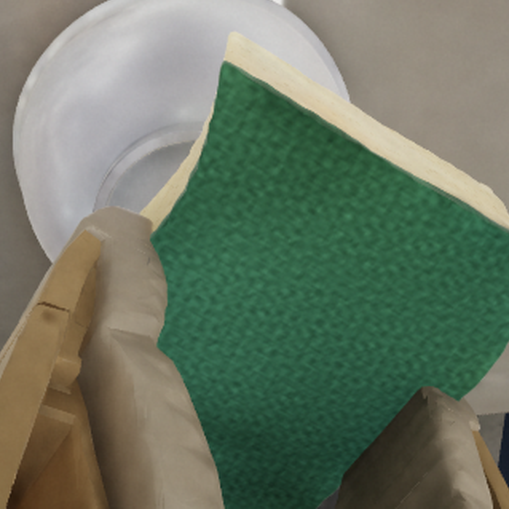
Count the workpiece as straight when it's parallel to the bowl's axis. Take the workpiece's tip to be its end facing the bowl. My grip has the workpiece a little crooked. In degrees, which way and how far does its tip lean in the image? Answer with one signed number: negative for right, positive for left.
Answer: -9°
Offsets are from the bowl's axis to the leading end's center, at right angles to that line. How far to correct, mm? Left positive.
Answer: 11.4 mm
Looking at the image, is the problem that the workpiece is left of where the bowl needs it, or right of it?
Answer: It's right of it.
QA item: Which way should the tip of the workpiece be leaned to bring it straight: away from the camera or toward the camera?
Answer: The tip should be leaned 4° away from the camera.
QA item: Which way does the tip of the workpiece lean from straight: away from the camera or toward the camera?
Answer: The tip leans 4° toward the camera.
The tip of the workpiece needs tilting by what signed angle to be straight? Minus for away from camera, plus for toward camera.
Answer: -4°
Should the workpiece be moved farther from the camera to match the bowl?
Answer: No
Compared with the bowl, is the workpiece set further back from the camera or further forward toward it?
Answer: Further back
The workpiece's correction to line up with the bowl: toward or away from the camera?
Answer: Toward
